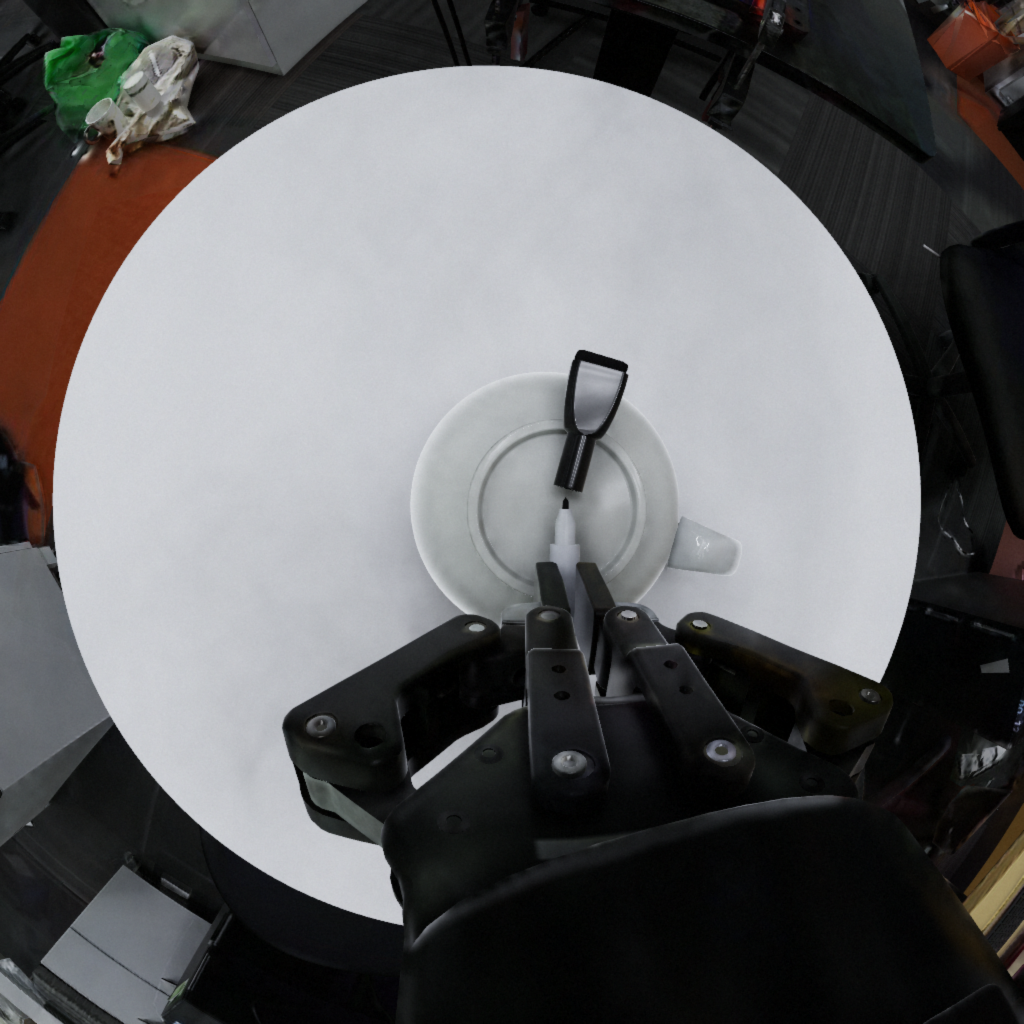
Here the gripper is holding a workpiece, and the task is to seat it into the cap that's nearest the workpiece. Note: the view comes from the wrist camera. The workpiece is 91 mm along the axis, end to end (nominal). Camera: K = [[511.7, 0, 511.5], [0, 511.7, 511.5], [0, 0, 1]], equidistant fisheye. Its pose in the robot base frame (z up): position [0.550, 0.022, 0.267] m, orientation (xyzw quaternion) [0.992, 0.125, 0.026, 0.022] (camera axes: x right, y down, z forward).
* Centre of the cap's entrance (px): (567, 488)
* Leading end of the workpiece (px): (565, 497)
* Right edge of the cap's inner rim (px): (578, 491)
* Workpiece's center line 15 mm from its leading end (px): (564, 541)
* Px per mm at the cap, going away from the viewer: 0.1
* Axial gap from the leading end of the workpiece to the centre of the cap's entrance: 2.8 mm
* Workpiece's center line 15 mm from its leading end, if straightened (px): (553, 539)
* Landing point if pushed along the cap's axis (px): (567, 489)
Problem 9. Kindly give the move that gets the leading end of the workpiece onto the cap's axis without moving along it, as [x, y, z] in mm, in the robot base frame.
[-0.1, 0.0, 0.4]
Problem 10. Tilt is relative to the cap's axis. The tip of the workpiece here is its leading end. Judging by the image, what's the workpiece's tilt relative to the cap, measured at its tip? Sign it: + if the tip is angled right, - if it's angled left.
-15°
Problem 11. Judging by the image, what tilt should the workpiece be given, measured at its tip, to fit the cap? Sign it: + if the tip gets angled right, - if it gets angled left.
15°
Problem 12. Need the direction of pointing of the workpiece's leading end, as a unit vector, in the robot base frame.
[-0.23, 0.97, -0.04]
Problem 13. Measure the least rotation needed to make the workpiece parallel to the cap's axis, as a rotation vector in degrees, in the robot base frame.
[3, 0, -14]
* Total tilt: 15°
